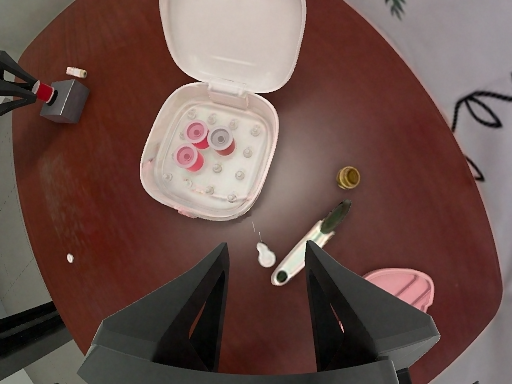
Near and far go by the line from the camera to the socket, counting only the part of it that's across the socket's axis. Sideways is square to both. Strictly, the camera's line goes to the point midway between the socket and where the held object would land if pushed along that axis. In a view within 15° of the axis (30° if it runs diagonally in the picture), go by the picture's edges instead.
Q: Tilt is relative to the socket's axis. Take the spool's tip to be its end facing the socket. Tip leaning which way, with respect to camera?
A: Toward the camera.
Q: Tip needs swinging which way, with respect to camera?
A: Away from the camera.
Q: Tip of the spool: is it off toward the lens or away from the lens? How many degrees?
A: Toward the lens, 7°
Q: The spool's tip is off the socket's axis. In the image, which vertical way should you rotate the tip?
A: Down
